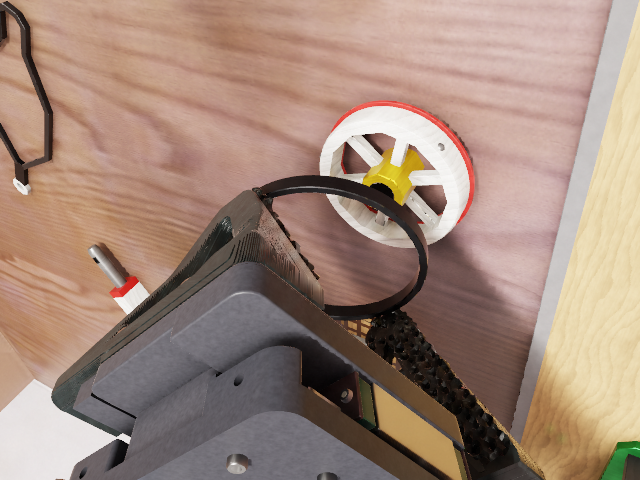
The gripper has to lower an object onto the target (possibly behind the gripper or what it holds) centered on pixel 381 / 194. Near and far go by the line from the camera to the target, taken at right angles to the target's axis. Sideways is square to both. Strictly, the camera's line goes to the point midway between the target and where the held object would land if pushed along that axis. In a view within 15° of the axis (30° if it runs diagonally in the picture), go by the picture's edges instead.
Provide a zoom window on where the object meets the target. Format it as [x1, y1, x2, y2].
[200, 70, 540, 410]
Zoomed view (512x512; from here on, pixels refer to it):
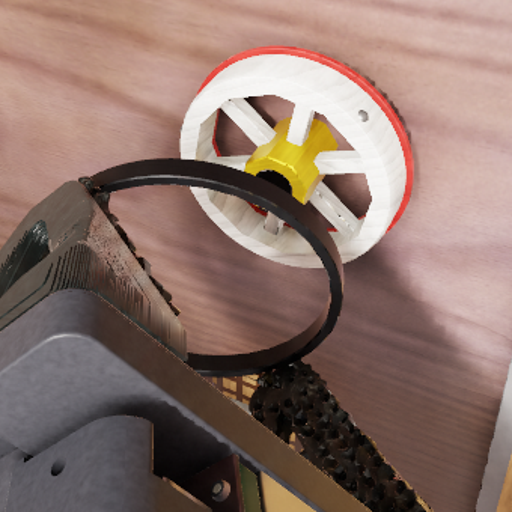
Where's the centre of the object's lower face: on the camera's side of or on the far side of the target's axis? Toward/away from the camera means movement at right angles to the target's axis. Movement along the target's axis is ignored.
Camera's side
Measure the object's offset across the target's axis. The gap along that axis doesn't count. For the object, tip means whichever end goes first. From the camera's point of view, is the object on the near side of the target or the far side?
The near side.
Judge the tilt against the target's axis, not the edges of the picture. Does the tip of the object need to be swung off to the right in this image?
Yes.
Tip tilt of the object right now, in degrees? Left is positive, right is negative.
+19°
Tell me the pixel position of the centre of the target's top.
(272, 186)
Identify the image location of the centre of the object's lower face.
(192, 271)
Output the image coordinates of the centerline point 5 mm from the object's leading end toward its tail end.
(189, 287)
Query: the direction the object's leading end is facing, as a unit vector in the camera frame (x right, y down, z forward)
[0.17, -0.73, 0.66]
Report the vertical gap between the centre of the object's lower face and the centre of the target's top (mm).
45 mm
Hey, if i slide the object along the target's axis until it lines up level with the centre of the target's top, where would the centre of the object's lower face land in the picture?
(269, 170)
